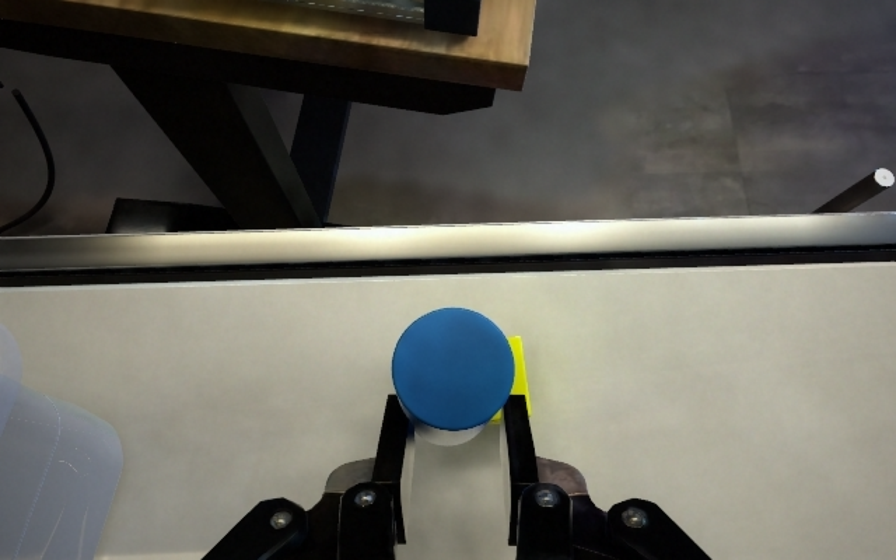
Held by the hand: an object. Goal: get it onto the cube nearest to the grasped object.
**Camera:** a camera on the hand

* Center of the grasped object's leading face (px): x=447, y=399
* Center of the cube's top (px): x=486, y=379
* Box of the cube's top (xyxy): [441, 335, 532, 425]
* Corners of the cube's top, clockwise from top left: x=441, y=342, x=521, y=335, x=532, y=417, x=449, y=425
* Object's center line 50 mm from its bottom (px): x=454, y=375
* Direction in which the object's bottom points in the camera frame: [-0.04, 0.31, 0.95]
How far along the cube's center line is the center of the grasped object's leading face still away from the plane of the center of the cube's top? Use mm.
Can't tell exactly when looking along the axis: about 0 to 13 mm. A side view would help.
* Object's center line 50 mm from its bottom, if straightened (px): x=454, y=380
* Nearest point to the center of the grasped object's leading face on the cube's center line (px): x=487, y=378
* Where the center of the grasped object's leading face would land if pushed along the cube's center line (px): x=447, y=400
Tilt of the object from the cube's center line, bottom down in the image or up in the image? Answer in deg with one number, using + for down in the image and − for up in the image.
1.4
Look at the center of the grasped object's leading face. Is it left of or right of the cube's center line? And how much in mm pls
Left, 13.5 mm
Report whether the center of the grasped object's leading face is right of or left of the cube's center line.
Left
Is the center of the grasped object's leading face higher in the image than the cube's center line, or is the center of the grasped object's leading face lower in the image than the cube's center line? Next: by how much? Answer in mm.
Lower, 7.1 mm
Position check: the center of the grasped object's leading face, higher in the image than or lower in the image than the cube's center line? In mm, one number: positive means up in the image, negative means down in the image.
-7.1
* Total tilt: 1.4°
